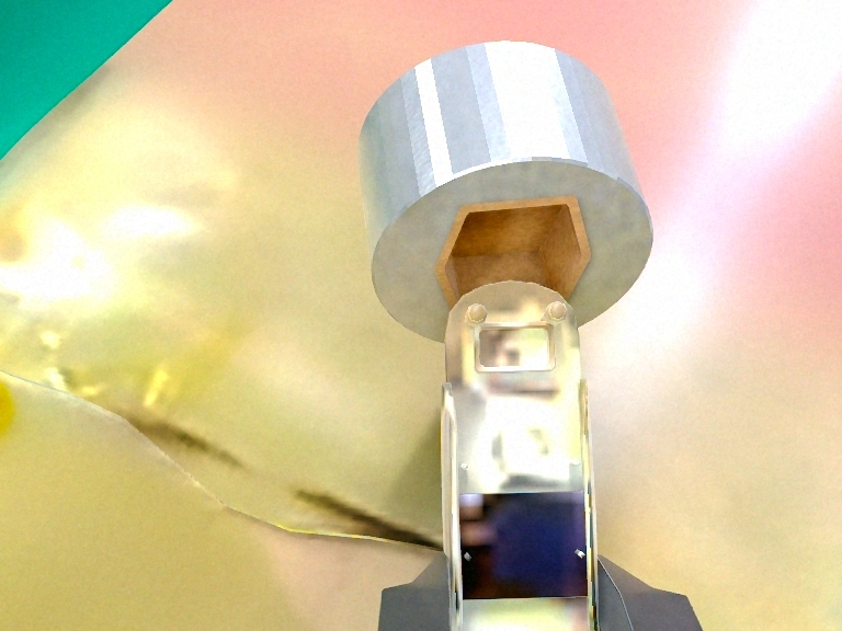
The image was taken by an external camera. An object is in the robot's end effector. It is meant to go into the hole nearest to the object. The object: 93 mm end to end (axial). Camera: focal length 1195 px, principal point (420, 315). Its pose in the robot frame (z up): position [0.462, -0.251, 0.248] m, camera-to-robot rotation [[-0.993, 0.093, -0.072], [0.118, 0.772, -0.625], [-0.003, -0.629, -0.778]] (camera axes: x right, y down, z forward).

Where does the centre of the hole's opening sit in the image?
(513, 263)

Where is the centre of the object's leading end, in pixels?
(509, 280)

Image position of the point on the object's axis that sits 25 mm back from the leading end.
(514, 398)

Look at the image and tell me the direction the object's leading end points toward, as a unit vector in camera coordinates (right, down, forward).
[-0.03, -0.99, 0.12]

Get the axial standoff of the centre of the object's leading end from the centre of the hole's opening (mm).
3.5

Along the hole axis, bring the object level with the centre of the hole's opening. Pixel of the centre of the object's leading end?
(506, 268)

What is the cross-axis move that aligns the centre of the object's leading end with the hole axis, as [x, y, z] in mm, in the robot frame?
[-1.3, 0.0, 1.5]

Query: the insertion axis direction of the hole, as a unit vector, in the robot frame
[0.00, -1.00, 0.00]

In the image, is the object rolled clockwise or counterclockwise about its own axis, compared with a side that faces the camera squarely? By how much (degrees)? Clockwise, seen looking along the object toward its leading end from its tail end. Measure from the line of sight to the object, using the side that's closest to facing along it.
4.6 degrees clockwise

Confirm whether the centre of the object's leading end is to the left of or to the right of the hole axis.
Left

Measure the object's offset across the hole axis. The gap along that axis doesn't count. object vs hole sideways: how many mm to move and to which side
1.5 mm, right

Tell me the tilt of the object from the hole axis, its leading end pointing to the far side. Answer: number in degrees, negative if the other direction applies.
-31.2

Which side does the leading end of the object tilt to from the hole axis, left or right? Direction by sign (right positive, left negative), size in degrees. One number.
10.1

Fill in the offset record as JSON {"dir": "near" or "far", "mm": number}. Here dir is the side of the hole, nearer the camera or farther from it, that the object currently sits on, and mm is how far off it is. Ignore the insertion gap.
{"dir": "far", "mm": 1.2}

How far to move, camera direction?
1.2 mm toward the camera.
